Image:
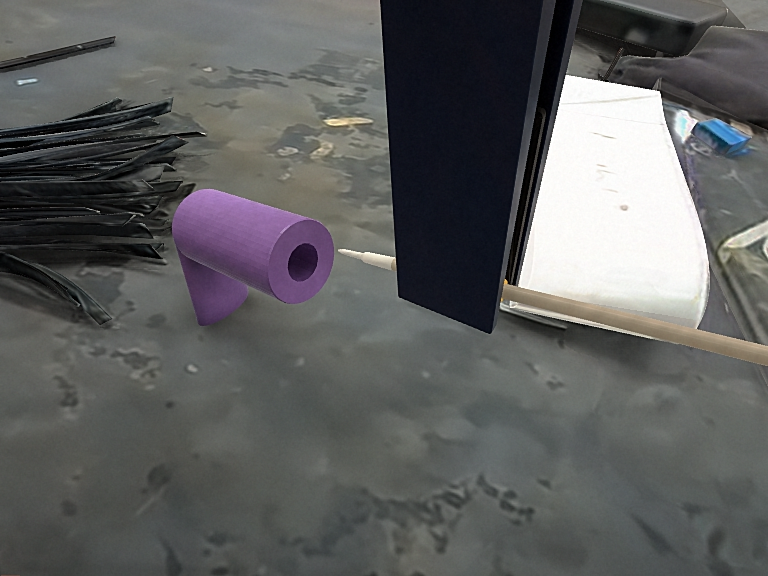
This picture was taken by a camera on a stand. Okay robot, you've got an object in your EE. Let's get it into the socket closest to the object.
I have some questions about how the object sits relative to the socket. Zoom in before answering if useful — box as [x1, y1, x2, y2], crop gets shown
[250, 170, 420, 340]
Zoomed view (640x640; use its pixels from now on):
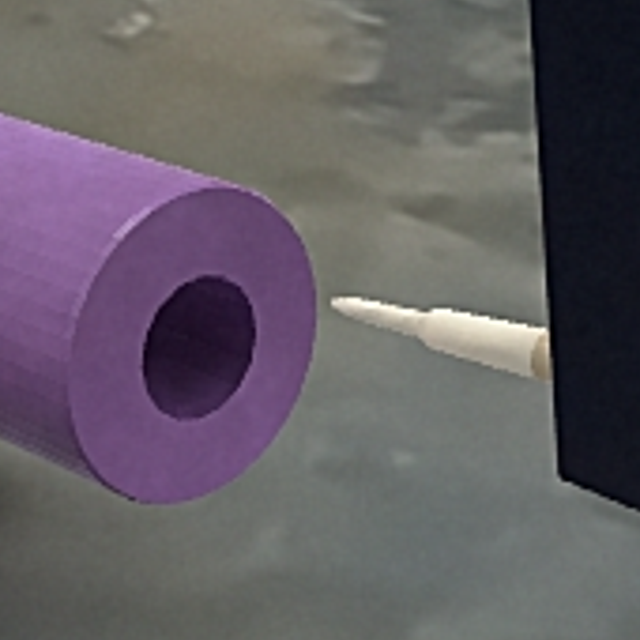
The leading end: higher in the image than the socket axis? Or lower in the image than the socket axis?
higher
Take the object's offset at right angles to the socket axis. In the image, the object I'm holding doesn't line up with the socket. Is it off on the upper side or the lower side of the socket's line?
upper
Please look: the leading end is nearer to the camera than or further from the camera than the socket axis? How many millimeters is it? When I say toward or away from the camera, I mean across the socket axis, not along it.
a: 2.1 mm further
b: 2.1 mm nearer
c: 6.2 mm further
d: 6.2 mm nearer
c
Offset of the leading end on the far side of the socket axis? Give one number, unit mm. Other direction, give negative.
+6.2
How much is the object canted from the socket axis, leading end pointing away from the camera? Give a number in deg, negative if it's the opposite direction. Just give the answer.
-5
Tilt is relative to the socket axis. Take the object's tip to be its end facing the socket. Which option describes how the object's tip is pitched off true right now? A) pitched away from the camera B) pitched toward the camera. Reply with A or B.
B
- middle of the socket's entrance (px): (200, 348)
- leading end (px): (333, 303)
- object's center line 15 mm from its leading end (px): (488, 341)
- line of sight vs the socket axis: 45°
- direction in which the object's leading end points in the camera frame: [-0.84, -0.23, 0.50]
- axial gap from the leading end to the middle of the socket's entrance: 6.0 mm
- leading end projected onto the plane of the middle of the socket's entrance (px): (280, 285)
